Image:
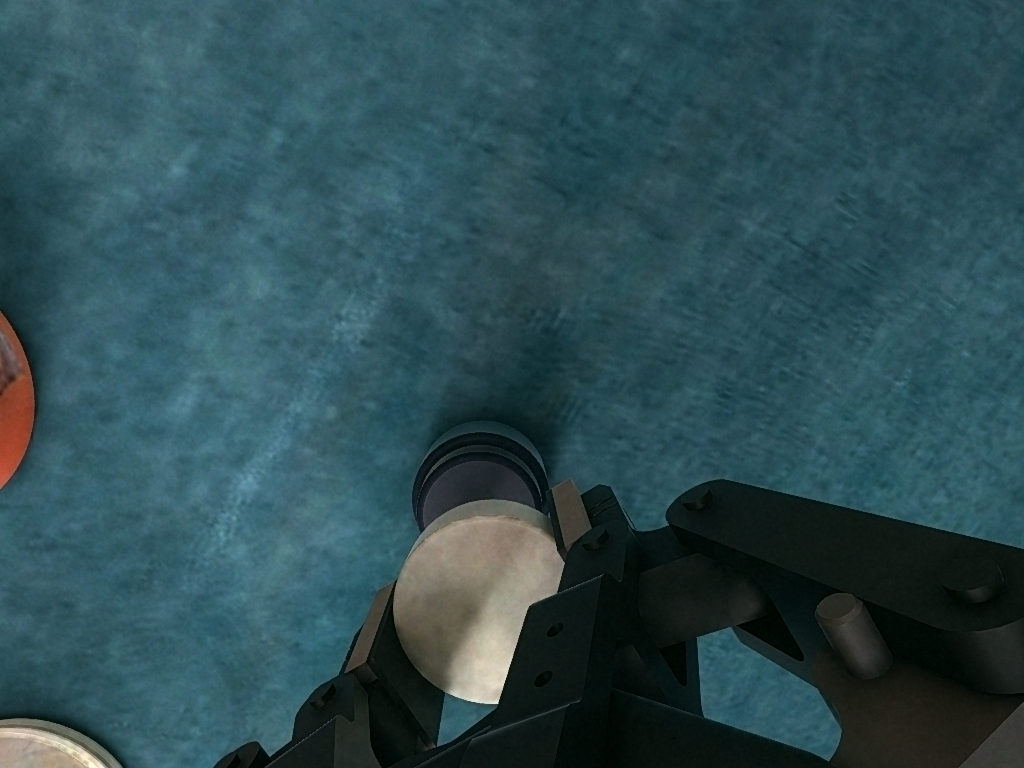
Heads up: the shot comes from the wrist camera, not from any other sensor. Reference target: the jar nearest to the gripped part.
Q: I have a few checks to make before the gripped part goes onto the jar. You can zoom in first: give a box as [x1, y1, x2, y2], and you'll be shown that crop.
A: [350, 430, 670, 750]
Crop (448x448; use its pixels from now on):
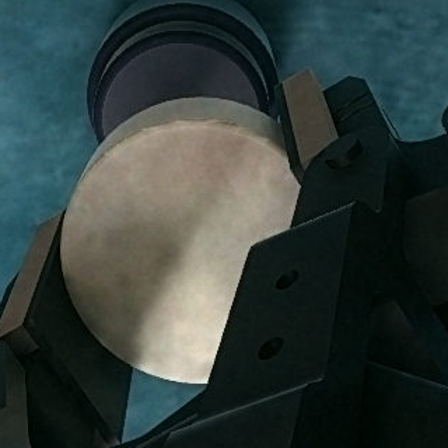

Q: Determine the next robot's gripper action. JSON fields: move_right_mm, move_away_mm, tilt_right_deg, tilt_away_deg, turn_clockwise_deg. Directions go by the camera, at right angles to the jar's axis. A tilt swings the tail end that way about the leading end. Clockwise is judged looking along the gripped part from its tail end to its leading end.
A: {"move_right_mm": -4.9, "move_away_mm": -3.5, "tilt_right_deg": 2, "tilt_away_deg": 2, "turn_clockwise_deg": 0}

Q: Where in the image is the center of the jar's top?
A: (181, 119)

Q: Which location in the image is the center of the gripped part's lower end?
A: (202, 220)

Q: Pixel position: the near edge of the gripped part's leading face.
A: (211, 96)

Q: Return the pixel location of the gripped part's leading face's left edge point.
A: (75, 209)

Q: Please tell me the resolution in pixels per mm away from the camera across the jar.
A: 5.0

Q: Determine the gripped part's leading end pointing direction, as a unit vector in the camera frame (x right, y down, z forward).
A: [0.03, -0.11, 0.99]

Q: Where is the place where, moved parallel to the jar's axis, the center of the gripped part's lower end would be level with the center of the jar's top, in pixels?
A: (205, 138)
